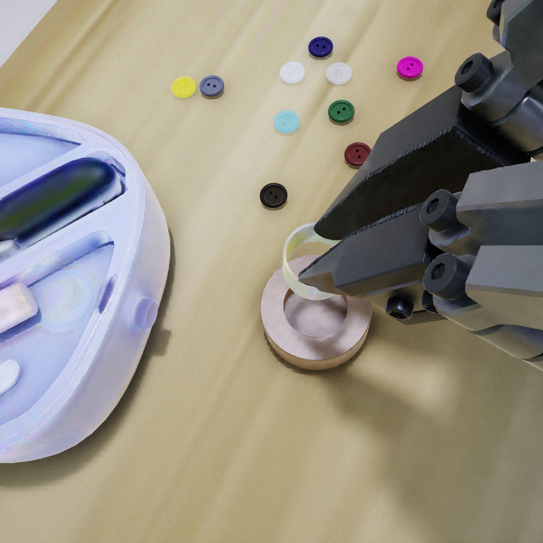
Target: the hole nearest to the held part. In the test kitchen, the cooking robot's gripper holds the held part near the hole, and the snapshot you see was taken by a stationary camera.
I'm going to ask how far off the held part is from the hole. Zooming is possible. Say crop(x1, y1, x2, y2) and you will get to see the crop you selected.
crop(240, 210, 390, 360)
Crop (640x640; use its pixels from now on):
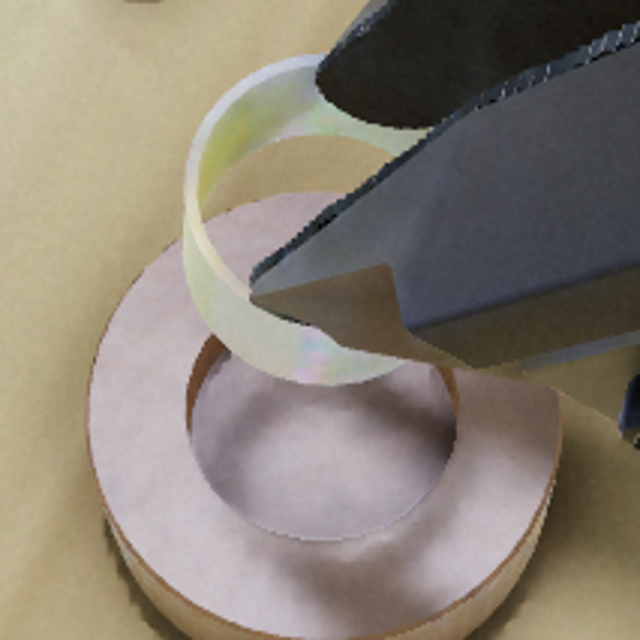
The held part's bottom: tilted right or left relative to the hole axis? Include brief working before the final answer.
Bottom at (323, 251)
10 mm back along its center line: (333, 193)
If it were straight, that would be at (320, 192)
The difference has a component of 12.7 px right
At about 15.33 px/mm, that's 12.7 / 15.33 = 0.8 mm
Its rear end leans asin(0.8 / 10) = 5° that way, so its bottom points left
=> left
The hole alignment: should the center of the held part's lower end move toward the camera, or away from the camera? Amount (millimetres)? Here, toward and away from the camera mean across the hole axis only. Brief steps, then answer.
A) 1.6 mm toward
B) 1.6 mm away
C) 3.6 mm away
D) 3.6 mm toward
Bottom at (323, 251), hole at (321, 406)
Gap along the axis ≈ 28.9 mm
Pushed straight in, it lands at (329, 387)
Its miss has a component of 18.6 px away from the camera
Scale that way ≈ 11.71 px/mm
Offset = 18.6 / 11.71 = 1.6 mm
=> A
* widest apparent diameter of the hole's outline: 274 px
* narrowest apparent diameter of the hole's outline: 259 px
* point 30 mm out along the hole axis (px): (313, 267)
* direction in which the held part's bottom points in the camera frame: [0.01, 0.38, 0.93]
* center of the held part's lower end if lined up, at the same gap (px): (313, 273)
